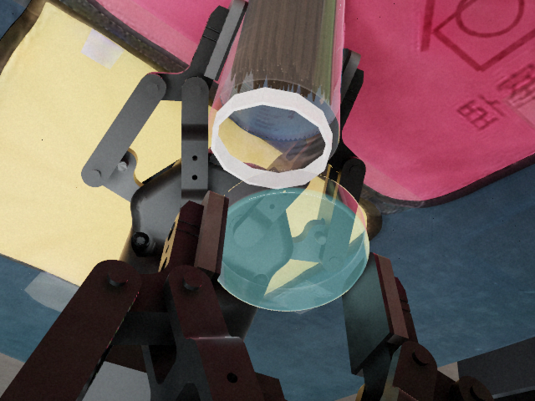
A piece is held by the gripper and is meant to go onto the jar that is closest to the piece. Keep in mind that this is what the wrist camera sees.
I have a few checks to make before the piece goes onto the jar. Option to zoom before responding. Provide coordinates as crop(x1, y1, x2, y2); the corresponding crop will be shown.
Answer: crop(190, 60, 470, 340)
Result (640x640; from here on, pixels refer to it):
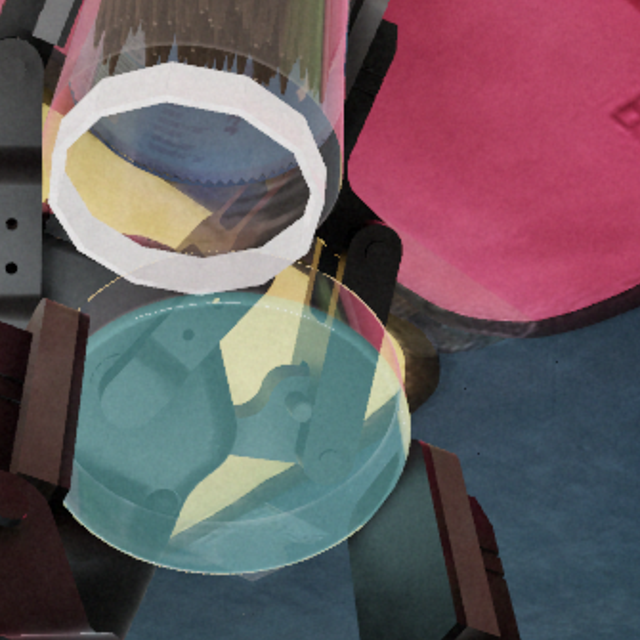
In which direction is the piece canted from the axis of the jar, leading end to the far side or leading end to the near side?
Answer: far side
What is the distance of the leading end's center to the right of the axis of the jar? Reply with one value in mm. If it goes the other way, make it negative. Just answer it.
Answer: 10.8
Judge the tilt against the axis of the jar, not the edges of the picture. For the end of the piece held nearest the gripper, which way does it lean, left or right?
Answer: right
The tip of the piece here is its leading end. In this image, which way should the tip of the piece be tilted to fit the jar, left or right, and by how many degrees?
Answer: Right, 5 degrees
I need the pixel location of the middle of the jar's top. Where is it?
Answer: (183, 203)
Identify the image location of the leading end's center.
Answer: (222, 396)
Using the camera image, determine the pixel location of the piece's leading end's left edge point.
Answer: (45, 381)
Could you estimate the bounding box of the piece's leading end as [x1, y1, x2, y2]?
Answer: [46, 247, 400, 523]
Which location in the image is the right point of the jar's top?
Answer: (320, 223)
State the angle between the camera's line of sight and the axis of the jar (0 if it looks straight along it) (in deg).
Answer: 45 degrees
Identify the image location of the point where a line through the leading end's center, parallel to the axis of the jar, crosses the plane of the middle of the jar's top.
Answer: (245, 213)
